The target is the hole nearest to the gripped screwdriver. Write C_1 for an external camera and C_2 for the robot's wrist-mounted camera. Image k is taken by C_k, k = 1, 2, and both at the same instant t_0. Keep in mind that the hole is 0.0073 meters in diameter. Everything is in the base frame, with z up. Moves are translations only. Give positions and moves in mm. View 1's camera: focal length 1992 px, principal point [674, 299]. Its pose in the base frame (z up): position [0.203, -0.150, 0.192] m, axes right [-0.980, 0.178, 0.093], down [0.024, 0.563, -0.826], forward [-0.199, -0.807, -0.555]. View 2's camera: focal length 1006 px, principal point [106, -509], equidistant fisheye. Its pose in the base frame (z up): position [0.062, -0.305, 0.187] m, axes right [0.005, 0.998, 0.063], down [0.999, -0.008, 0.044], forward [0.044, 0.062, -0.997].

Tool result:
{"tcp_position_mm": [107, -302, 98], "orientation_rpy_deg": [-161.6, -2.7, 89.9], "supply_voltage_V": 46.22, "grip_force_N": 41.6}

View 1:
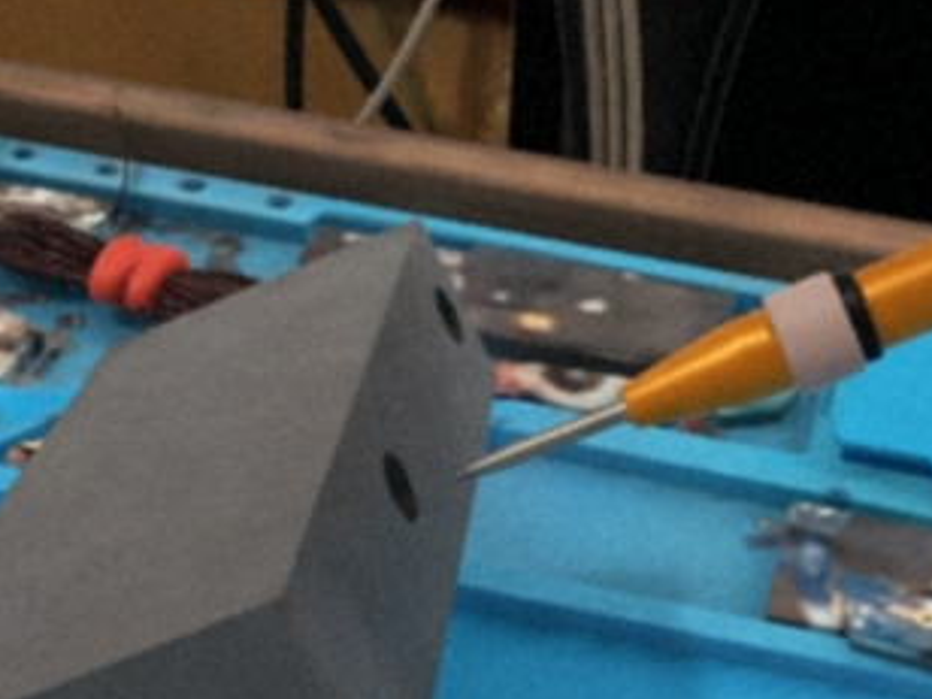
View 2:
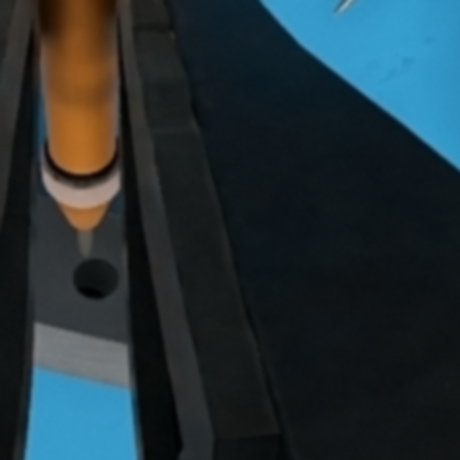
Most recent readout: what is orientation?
[-161.6, -2.7, 89.9]
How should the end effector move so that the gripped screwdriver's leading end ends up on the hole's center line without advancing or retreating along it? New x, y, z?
[108, -300, 100]
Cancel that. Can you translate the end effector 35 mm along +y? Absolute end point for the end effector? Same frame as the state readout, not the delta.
[107, -267, 98]
